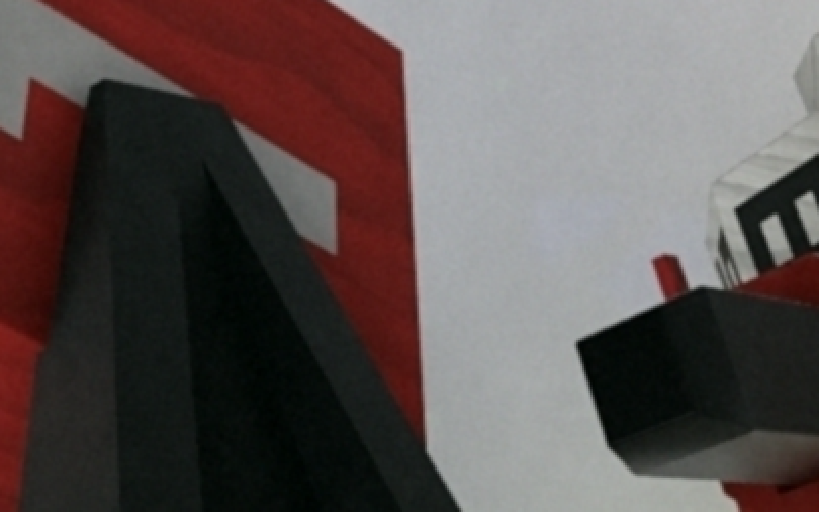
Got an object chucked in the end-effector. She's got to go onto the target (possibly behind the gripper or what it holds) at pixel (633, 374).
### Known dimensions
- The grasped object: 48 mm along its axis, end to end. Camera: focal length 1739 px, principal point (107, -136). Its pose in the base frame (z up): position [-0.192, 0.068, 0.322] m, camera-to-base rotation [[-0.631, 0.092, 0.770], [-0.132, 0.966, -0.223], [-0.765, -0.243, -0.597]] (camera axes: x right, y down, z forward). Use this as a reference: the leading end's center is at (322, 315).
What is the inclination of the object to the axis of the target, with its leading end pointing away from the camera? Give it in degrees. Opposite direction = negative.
-6

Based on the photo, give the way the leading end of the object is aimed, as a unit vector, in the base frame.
[-0.10, 0.29, -0.95]

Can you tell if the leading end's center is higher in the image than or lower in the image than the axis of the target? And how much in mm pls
higher, 1.6 mm

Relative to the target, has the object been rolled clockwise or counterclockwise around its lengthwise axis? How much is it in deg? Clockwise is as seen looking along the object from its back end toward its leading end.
counterclockwise, 5°

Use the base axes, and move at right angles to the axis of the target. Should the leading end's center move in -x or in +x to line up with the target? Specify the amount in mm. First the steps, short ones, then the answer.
Move down in the image ≈ 1.6 mm, along [-0.02, 1.00, 0.00]
Move away from the camera ≈ -7.9 mm, along [1.00, 0.02, 0.00]
x: 1.6 × -0.02 + -7.9 × 1.0 = -7.9 mm
Answer: -x, 7.9 mm

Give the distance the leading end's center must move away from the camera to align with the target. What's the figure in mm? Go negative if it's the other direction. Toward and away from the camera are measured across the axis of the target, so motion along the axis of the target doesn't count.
-7.9

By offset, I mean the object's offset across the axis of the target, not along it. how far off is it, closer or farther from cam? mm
farther, 7.9 mm

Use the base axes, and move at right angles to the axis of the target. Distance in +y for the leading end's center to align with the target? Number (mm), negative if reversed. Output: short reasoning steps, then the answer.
Move down in the image ≈ 1.6 mm, along [-0.02, 1.00, 0.00]
Move away from the camera ≈ -7.9 mm, along [1.00, 0.02, 0.00]
y: 1.6 × 1.0 + -7.9 × 0.02 = 1.4 mm
Answer: 1.4

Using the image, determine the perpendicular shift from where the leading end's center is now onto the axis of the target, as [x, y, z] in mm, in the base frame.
[-7.9, 1.4, 0.0]

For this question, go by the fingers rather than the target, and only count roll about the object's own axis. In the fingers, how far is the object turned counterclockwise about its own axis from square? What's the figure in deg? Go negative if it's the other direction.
5

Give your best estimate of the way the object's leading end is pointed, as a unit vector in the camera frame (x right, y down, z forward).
[0.75, 0.50, 0.42]

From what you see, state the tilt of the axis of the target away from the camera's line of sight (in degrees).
34°

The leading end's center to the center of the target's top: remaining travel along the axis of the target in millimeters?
28.1 mm

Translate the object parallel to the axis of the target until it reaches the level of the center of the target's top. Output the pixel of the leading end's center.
(553, 344)

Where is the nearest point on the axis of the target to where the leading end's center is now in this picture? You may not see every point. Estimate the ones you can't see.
(401, 348)
